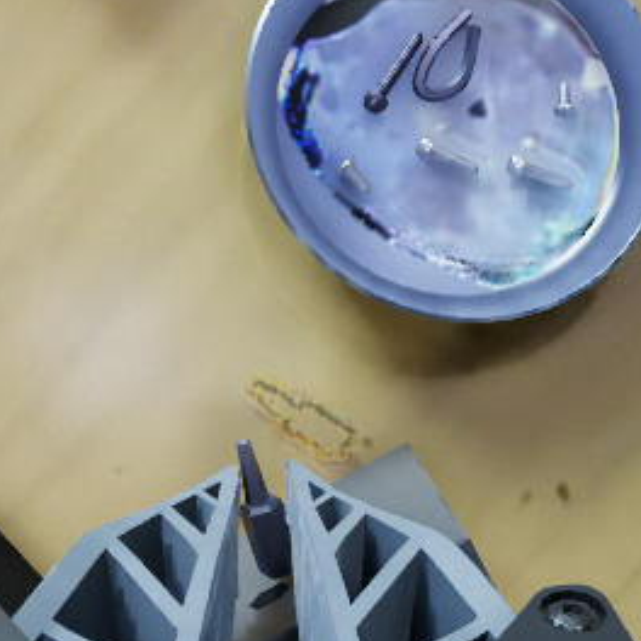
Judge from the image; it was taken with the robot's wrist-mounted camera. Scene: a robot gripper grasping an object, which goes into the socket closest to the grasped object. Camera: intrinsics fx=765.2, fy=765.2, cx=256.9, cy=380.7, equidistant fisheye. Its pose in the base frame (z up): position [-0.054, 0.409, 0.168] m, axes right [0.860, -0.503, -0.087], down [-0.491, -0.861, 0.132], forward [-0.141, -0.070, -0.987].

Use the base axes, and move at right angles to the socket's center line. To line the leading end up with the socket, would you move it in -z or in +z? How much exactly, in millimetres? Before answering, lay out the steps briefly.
Move right ≈ -4.0 mm, along [0.97, 0.00, -0.26]
Move away from the camera ≈ -1.4 mm, along [-0.26, 0.00, -0.97]
z: -4.0 × -0.26 + -1.4 × -0.97 = 2.4 mm
Answer: +z, 2.4 mm

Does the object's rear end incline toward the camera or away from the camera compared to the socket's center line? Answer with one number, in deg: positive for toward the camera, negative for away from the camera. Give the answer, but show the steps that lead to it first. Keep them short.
If it were straight, the object would be seen about 73° from end-on
It's seen about 58° from end-on
Its rear end leans 73 - 58 = 15° toward the camera, so its leading end points away from the camera
Answer: 15

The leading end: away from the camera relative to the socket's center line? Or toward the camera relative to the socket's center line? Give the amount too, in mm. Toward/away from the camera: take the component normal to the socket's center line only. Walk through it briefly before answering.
Leading end at (281, 569), socket at (269, 595)
Gap along the axis ≈ 2.4 mm
Pushed straight in, it lands at (288, 581)
Its miss has a component of 2.7 px away from the camera
Scale that way ≈ 1.85 px/mm
Offset = 2.7 / 1.85 = 1.5 mm
Answer: Away, 1.5 mm

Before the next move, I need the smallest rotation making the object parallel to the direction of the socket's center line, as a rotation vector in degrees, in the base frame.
[-12, 0, 15]

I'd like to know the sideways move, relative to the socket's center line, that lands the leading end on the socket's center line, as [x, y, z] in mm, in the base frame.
[-3.5, 0.0, 2.4]

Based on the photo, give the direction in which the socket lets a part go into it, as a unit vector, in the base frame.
[0.00, -1.00, 0.00]

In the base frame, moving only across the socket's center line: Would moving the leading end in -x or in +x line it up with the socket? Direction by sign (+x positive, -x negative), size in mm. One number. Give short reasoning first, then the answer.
Move right ≈ -4.0 mm, along [0.97, 0.00, -0.26]
Move away from the camera ≈ -1.4 mm, along [-0.26, 0.00, -0.97]
x: -4.0 × 0.97 + -1.4 × -0.26 = -3.5 mm
Answer: -3.5

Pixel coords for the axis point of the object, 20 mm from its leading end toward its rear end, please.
(247, 466)

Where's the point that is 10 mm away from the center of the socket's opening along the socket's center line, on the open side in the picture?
(238, 546)

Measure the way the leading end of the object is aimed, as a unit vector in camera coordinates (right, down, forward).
[0.28, 0.91, 0.31]

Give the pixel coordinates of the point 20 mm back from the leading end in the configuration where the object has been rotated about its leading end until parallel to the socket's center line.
(220, 468)

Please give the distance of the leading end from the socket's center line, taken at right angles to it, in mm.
4.2 mm
